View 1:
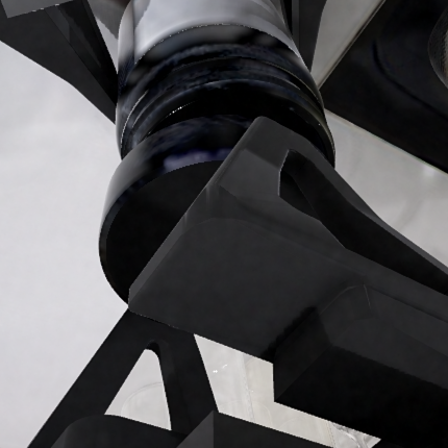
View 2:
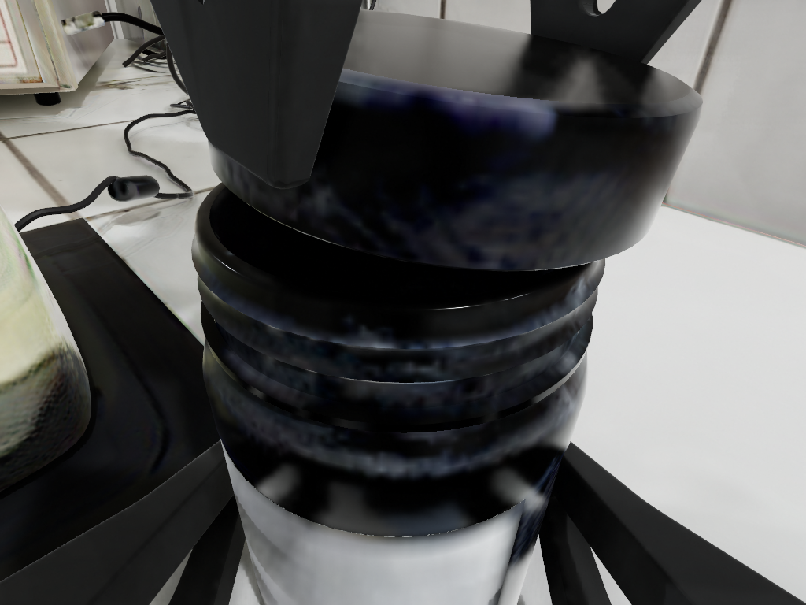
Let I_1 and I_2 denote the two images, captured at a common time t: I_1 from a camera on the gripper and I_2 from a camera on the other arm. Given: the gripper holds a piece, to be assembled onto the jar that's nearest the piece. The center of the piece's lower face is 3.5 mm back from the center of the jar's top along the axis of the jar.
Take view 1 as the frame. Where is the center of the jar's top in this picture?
(235, 182)

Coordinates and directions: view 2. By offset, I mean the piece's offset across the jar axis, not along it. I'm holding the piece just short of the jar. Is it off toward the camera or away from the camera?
It's off away from the camera.

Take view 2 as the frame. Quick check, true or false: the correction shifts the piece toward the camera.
True

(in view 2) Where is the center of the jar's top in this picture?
(399, 199)

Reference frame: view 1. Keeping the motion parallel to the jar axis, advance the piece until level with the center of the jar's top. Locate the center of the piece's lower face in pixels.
(223, 205)

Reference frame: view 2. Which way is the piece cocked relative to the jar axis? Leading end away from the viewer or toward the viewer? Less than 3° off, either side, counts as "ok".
ok

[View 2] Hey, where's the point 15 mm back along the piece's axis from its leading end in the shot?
(450, 56)

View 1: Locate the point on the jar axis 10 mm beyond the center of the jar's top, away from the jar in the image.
(240, 204)

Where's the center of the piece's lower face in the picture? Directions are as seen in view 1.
(225, 213)

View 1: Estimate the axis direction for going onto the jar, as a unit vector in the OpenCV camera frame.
[-0.19, -0.58, 0.79]

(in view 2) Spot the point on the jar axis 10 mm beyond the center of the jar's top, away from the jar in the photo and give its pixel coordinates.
(401, 129)

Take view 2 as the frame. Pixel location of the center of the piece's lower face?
(433, 162)

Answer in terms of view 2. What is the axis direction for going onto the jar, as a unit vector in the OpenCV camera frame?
[-0.03, 0.83, 0.55]

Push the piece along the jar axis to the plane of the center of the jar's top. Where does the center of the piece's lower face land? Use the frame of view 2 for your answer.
(432, 183)

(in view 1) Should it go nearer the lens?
Yes

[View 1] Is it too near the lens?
No
